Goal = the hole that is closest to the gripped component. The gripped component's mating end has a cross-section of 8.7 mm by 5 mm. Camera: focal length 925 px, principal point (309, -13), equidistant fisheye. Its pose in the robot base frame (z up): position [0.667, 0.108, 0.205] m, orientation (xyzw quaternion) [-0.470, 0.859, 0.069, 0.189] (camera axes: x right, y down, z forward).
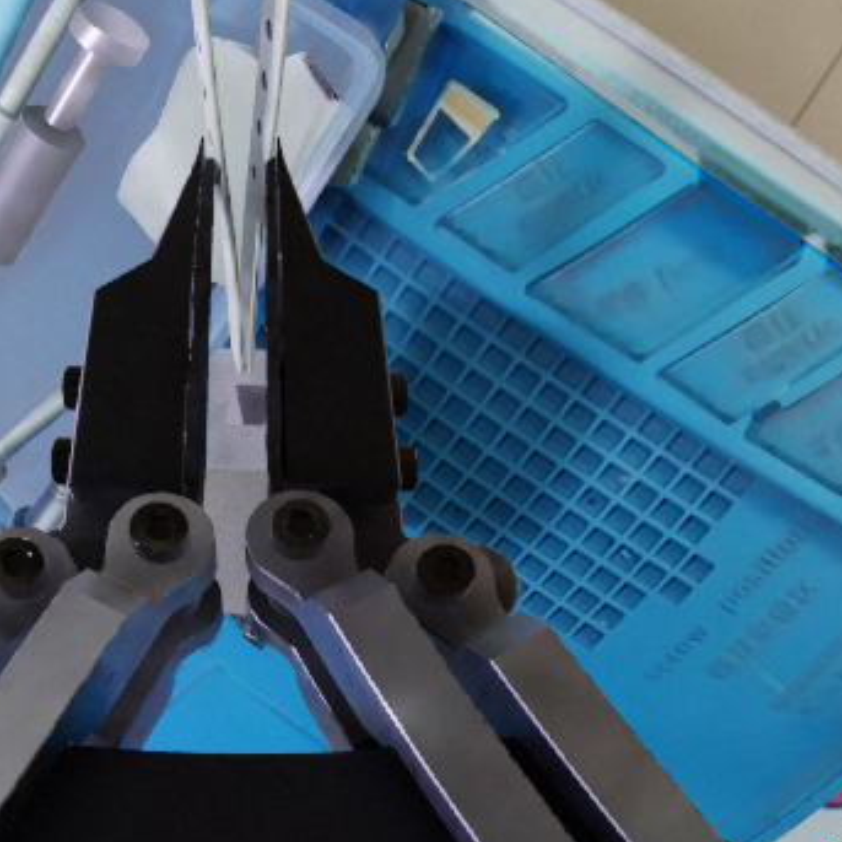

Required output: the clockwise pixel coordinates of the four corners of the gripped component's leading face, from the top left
(230, 343), (246, 341), (255, 372), (238, 374)
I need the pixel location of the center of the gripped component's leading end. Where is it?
(242, 357)
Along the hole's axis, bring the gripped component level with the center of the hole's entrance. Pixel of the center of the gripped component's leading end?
(250, 404)
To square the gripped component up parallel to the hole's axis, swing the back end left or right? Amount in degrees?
Left, 6°
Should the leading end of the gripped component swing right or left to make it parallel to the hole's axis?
Right
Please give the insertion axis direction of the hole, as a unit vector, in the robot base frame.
[-0.76, 0.54, -0.36]
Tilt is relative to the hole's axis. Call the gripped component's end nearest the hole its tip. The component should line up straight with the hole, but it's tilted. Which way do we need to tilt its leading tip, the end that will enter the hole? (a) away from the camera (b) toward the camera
b
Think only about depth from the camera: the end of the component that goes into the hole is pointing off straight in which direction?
Away from the camera
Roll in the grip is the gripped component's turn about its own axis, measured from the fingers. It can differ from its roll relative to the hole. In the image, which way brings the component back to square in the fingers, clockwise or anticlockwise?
clockwise
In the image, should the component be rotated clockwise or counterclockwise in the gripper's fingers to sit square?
clockwise
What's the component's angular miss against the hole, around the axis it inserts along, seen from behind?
23 degrees counterclockwise
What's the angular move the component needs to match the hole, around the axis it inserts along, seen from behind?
23 degrees clockwise
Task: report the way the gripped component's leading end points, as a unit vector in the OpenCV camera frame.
[-0.04, 0.90, 0.44]
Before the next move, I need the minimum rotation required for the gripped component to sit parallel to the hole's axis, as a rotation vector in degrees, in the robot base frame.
[0, 7, 10]
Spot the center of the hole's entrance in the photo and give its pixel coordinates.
(249, 404)
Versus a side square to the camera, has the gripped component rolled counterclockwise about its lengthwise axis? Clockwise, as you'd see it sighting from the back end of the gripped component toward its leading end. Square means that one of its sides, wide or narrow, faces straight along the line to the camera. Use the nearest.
Yes
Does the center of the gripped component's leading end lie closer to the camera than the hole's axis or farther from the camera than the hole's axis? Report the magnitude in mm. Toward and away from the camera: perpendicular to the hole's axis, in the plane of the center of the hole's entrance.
0 mm
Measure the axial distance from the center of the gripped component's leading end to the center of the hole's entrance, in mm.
12 mm
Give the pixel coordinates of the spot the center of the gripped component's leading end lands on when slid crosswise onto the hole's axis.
(241, 358)
